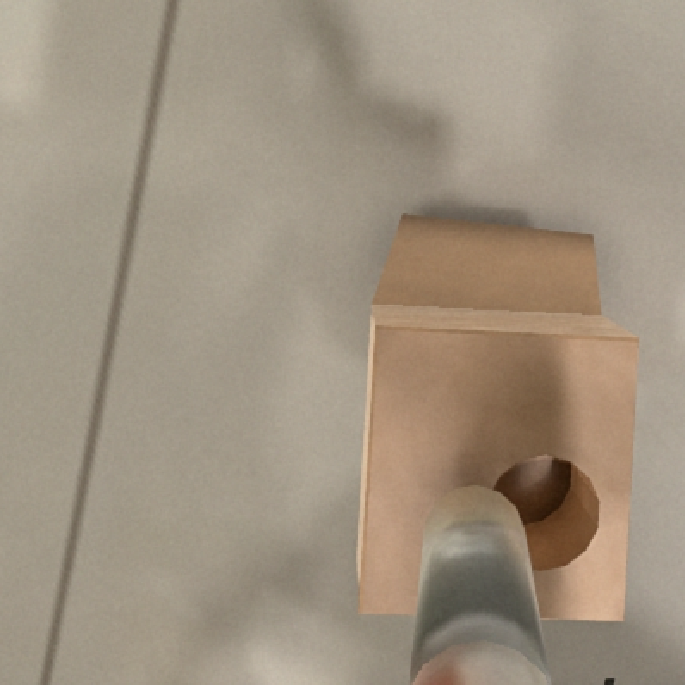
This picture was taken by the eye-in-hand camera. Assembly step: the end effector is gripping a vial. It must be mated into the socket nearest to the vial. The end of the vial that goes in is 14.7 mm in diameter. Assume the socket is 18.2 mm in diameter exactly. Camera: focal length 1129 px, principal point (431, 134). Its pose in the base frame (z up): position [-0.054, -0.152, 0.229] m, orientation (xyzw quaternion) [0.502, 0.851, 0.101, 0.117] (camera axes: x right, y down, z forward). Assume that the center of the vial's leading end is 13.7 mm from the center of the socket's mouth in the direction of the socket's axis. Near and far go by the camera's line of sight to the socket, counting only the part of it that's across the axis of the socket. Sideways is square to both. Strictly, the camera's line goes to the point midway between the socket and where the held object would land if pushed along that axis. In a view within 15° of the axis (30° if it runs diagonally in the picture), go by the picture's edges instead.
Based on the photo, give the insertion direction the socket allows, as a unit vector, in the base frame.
[0.35, 0.00, -0.94]
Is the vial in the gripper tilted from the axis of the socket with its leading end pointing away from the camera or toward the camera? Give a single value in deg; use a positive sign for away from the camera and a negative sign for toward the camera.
2
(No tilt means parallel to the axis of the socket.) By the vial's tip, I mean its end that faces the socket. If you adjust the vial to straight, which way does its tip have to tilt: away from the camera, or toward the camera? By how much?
Toward the camera, 2 degrees
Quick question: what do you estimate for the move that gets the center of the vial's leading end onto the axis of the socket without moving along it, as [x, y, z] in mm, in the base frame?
[-4.3, 11.7, -1.6]
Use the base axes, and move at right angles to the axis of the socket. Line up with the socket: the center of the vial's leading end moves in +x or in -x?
-x
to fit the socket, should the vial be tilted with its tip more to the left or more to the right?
left
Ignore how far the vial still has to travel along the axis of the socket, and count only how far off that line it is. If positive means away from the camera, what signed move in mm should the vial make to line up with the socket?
+7 mm
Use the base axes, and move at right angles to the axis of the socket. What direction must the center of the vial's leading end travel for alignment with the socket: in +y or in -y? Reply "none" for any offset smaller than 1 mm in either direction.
+y
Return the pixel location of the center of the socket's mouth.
(543, 513)
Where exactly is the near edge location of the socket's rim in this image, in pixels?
(519, 460)
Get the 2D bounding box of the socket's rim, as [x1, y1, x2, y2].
[487, 455, 599, 571]
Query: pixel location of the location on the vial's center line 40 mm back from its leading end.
(478, 655)
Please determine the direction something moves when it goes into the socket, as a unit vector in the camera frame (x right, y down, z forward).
[-0.08, 0.02, 1.00]
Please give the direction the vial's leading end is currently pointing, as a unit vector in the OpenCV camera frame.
[0.03, 0.02, 1.00]
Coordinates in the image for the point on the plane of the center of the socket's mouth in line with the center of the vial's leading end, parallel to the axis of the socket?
(464, 505)
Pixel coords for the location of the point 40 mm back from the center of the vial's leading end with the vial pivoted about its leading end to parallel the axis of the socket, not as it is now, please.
(515, 655)
